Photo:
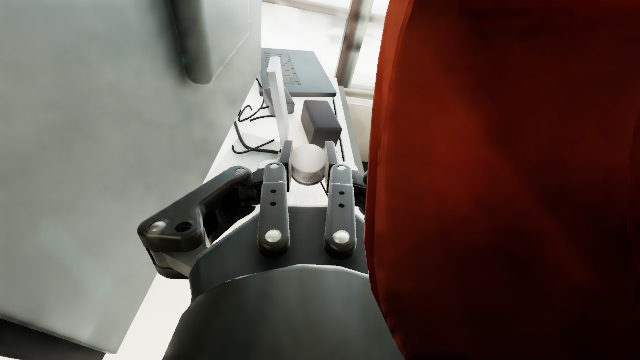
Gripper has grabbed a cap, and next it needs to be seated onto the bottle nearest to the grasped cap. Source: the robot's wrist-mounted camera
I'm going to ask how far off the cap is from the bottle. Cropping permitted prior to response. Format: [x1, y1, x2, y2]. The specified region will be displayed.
[250, 140, 350, 240]
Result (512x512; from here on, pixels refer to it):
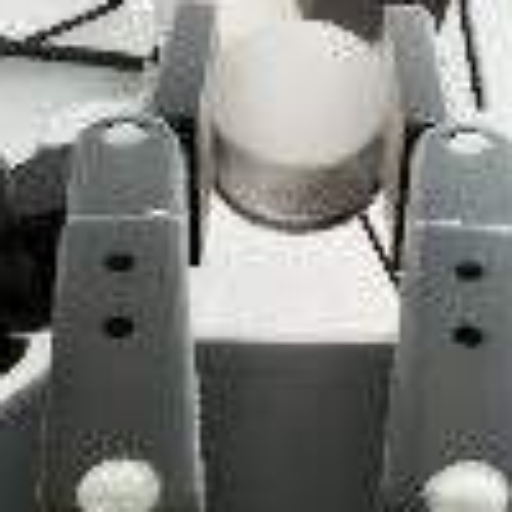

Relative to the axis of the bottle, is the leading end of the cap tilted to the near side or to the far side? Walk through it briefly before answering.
If it were straight, the cap would be seen about 46° from end-on
It's seen about 34° from end-on
Its tail end leans 46 - 34 = 12° to the near side, so its leading end points to the far side
Answer: far side

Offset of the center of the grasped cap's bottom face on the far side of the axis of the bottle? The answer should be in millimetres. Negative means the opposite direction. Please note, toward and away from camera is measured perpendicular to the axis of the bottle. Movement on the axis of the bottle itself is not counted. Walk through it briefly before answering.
Leading end at (297, 155), bottle at (268, 307)
Gap along the axis ≈ 35.4 mm
Pushed straight on, it lands at (267, 306)
Its miss has a component of 0.8 px to the far side
Scale that way ≈ 4.66 px/mm
Offset = 0.8 / 4.66 = 0.2 mm
Answer: 0.2

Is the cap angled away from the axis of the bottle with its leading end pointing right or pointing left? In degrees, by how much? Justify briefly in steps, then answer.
Leading end at (297, 155)
10 mm back along its center line: (298, 116)
If it were straight, that would be at (306, 105)
The difference has a component of 6.0 px left
At about 7.14 px/mm, that's 6.0 / 7.14 = 0.8 mm
Its tail end leans asin(0.8 / 10) = 5° that way, so its leading end points right
Answer: right, 5°

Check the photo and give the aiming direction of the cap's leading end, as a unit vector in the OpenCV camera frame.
[-0.06, 0.52, 0.85]

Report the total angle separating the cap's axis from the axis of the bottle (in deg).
14°
